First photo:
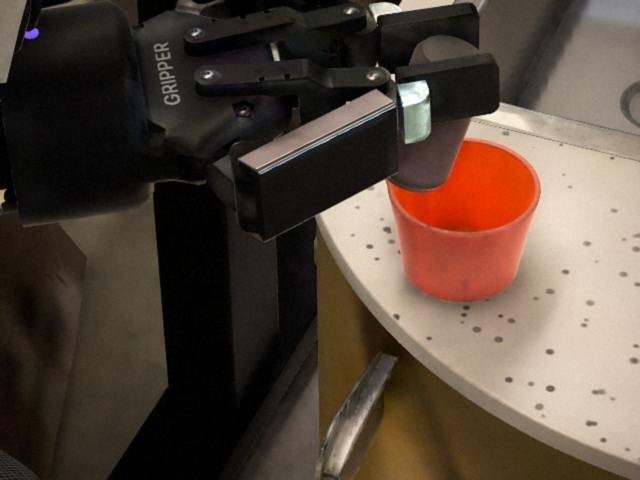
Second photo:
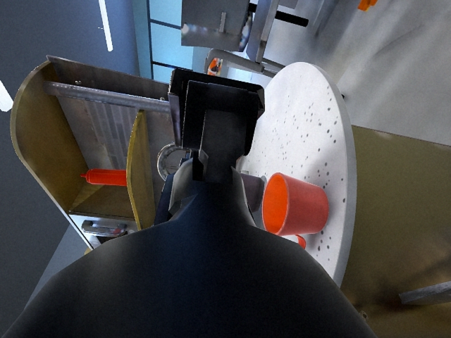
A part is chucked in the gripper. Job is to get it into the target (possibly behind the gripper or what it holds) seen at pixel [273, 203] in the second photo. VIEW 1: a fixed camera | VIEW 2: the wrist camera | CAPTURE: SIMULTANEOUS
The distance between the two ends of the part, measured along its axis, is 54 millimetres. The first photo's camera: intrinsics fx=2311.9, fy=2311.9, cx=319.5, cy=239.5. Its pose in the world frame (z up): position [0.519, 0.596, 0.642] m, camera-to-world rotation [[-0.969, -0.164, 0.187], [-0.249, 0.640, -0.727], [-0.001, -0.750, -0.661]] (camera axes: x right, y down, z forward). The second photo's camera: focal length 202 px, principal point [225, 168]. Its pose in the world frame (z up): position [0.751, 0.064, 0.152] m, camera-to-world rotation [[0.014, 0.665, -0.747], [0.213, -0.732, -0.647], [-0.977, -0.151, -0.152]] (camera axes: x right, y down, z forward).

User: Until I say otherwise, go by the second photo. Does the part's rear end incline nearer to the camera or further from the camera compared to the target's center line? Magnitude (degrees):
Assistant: further, 14°
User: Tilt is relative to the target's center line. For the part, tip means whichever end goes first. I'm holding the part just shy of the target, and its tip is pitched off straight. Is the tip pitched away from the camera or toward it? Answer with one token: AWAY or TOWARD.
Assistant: TOWARD
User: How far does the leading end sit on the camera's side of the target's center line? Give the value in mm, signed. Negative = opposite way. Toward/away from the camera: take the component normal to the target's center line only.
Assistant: 29.1
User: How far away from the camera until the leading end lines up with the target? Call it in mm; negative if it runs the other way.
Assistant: 29.1
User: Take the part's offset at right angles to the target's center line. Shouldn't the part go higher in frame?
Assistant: No
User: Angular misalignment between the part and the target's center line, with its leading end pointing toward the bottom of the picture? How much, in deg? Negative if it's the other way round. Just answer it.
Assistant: 6
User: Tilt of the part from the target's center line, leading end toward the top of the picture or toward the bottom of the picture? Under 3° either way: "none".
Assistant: down
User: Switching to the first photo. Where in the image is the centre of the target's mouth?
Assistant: [464, 184]
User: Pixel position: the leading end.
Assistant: [410, 172]
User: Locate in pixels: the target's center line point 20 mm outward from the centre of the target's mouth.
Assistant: [466, 143]
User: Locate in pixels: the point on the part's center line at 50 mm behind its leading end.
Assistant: [451, 63]
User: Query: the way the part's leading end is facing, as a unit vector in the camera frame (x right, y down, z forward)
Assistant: [-0.27, 0.75, 0.60]
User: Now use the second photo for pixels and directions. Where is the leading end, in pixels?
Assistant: [260, 196]
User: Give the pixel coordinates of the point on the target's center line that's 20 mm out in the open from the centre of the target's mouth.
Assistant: [252, 200]
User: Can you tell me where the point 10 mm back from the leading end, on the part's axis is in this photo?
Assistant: [248, 193]
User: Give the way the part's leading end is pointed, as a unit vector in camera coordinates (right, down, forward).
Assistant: [0.97, 0.23, -0.11]
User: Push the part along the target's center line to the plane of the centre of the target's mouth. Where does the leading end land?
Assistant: [288, 200]
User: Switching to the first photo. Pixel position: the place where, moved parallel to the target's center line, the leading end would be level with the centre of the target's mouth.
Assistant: [408, 219]
